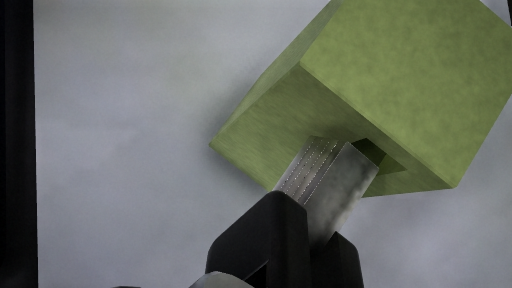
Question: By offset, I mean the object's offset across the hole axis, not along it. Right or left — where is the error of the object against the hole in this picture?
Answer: Left
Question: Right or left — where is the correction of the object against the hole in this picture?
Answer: Right
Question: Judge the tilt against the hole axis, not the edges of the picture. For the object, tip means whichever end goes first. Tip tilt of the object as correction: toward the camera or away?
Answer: As correction, the tip should be tilted 5° away from the camera.
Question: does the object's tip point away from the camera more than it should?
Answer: no
